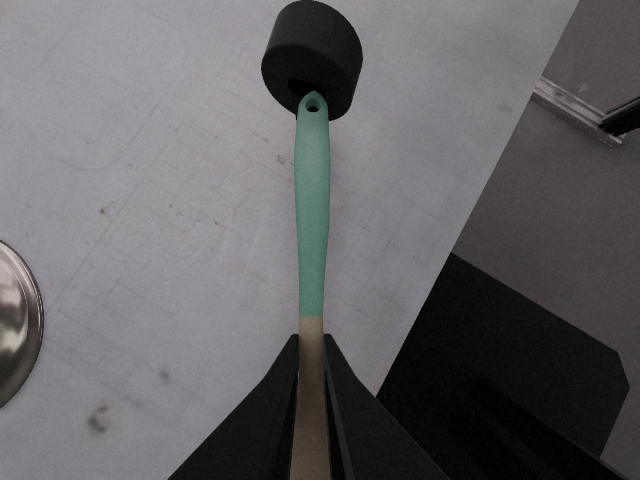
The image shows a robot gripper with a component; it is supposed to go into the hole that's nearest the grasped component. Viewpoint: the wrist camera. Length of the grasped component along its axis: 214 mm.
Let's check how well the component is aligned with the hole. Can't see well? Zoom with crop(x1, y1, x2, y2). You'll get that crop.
crop(240, 50, 380, 190)
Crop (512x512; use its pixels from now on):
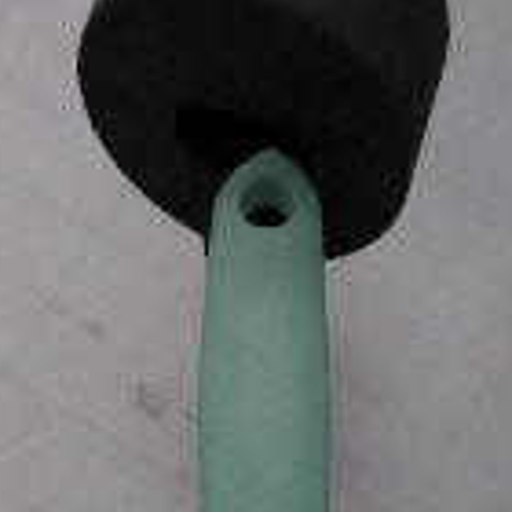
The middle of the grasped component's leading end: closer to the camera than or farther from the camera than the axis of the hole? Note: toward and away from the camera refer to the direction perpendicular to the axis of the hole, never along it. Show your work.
Leading end at [269, 163], hole at [244, 149]
Gap along the axis ≈ 1.4 mm
Pushed straight in, it lands at [272, 154]
Its miss has a component of 8.0 px closer to the camera
Scale that way ≈ 5.11 px/mm
Offset = 8.0 / 5.11 = 1.6 mm
=> Closer
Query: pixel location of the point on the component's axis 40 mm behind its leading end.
[269, 445]
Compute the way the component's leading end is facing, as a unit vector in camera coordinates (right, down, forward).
[0.00, -1.00, 0.08]
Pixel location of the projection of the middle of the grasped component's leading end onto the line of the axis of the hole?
[241, 158]
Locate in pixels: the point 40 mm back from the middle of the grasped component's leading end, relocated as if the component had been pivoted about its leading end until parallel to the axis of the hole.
[187, 433]
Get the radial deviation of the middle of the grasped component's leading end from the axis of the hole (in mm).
4.1 mm
